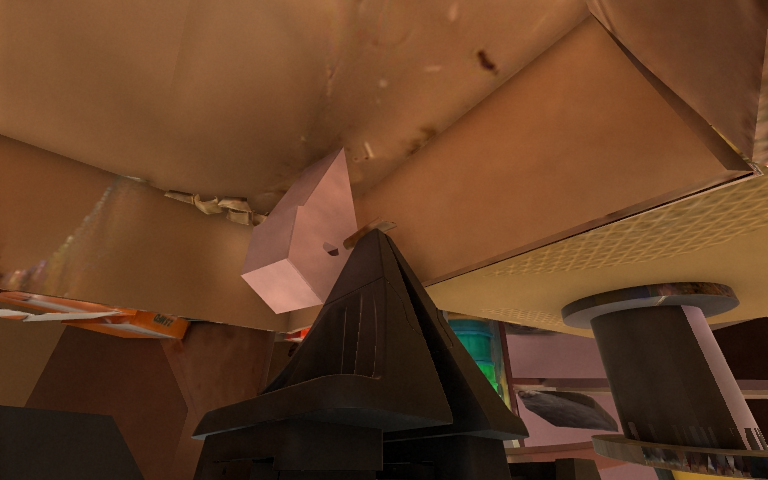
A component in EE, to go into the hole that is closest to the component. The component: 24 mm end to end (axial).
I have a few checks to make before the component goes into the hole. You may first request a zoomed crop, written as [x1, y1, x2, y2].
[300, 180, 410, 290]
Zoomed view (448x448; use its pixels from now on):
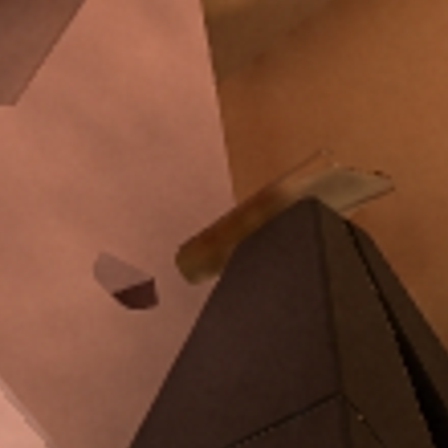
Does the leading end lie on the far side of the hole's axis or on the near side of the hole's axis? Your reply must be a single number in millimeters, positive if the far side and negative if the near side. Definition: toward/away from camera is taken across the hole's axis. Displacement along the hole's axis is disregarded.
+7.1
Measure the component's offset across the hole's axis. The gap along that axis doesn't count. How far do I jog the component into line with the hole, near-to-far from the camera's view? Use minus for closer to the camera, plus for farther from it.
-7.1 mm
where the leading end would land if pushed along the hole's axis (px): (171, 271)
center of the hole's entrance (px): (125, 284)
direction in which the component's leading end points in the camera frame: [-0.87, 0.43, 0.23]
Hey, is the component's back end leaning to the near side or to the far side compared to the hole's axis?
far side
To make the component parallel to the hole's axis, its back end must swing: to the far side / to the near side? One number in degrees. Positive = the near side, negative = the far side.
+19
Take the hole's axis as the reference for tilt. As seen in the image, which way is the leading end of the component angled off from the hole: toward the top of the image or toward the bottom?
bottom
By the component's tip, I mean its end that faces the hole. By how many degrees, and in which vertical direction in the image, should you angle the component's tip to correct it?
7° up
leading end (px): (181, 268)
